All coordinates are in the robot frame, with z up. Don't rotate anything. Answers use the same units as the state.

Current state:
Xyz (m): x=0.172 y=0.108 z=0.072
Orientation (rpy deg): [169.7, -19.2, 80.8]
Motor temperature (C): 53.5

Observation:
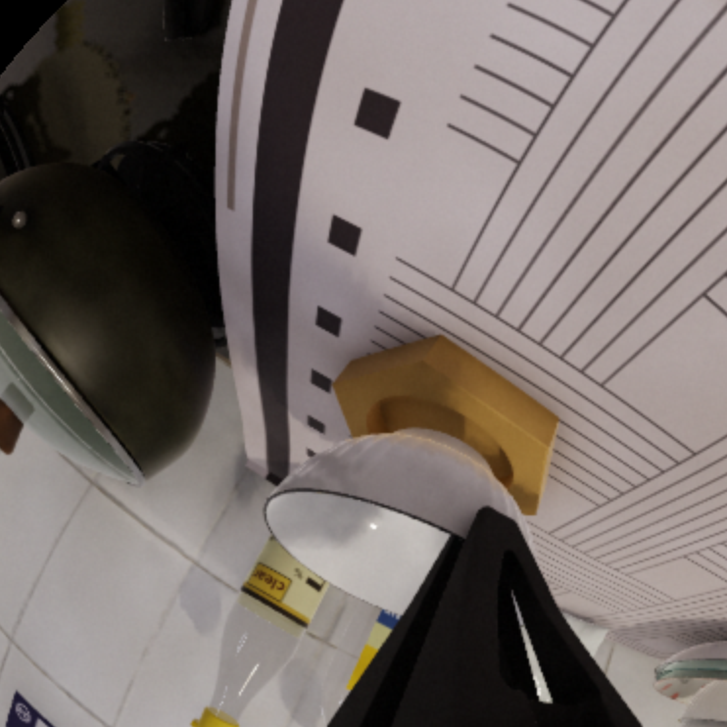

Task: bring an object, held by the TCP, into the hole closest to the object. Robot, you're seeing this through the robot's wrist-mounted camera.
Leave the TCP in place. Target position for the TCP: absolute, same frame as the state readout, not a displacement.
x=0.172 y=0.108 z=0.072
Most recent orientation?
[169.7, -19.2, 80.8]
